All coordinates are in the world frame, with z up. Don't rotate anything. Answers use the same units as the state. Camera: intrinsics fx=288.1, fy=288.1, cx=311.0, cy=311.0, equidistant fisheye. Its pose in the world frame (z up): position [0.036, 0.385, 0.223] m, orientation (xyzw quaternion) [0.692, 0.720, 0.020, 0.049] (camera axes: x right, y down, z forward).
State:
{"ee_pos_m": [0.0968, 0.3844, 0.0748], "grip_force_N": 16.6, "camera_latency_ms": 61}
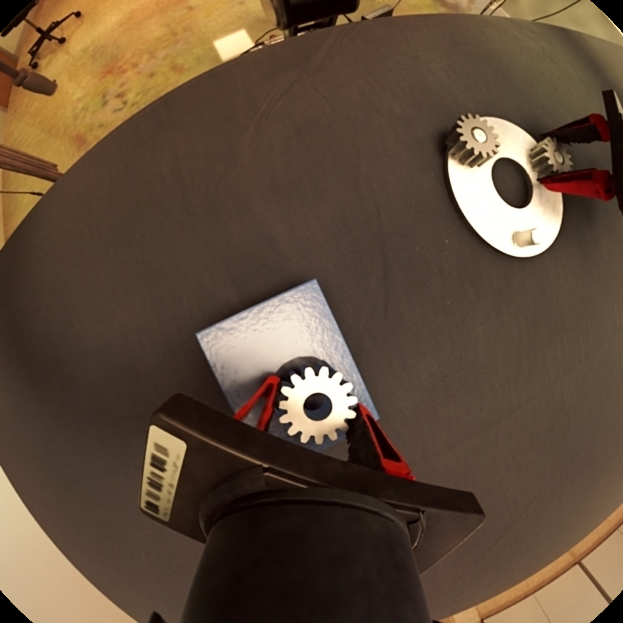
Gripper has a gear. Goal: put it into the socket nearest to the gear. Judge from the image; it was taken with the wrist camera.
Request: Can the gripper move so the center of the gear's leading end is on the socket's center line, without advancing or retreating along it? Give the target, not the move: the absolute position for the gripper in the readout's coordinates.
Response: [0.0934, 0.3814, 0.0749]

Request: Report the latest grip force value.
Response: 16.6 N
